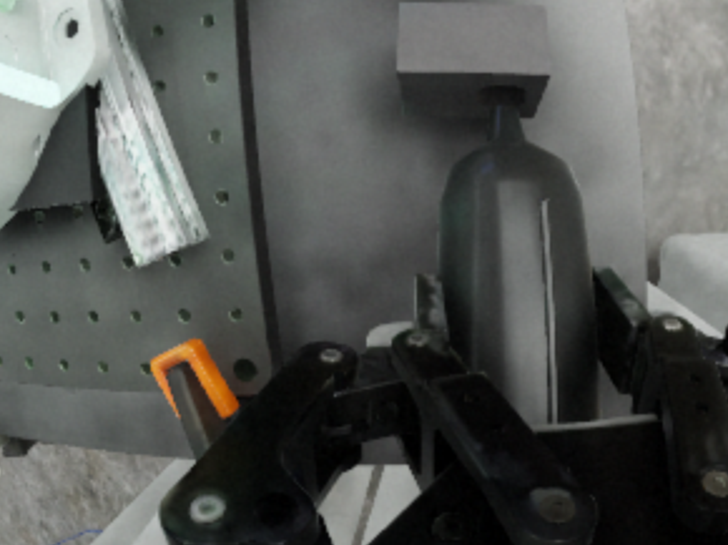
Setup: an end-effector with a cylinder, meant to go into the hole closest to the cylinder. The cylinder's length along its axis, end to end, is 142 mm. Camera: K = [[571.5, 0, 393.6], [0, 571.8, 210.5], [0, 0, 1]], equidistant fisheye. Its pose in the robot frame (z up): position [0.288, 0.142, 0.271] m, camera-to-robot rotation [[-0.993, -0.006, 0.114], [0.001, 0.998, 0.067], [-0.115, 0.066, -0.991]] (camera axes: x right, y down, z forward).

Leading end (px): (503, 111)
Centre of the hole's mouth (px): (502, 96)
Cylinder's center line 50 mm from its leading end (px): (511, 251)
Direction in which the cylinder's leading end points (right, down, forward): [0.03, -0.93, 0.37]
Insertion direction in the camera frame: [0.03, -0.97, 0.24]
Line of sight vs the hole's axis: 65°
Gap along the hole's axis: 6 mm
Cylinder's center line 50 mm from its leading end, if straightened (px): (506, 257)
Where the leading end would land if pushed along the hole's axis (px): (503, 96)
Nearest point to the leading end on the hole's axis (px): (502, 111)

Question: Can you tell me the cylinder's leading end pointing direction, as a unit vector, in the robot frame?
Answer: [0.02, -0.90, -0.44]

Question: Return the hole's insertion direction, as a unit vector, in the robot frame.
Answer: [0.00, -0.95, -0.30]

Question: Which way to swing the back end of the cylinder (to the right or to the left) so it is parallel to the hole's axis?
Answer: Left

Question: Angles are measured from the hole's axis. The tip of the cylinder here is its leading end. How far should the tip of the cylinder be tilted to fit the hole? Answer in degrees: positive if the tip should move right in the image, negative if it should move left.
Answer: +2°

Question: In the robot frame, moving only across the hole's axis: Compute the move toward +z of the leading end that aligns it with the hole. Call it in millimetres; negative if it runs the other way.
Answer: 0

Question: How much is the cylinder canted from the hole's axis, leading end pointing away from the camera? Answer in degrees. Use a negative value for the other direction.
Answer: +8

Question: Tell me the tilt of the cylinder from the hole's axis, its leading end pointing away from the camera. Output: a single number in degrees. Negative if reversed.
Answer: +8

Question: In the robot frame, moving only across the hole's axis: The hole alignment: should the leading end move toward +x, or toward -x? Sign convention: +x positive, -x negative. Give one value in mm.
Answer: 0

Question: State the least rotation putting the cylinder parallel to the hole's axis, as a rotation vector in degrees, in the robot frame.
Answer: [-8, 0, -1]
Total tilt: 8°
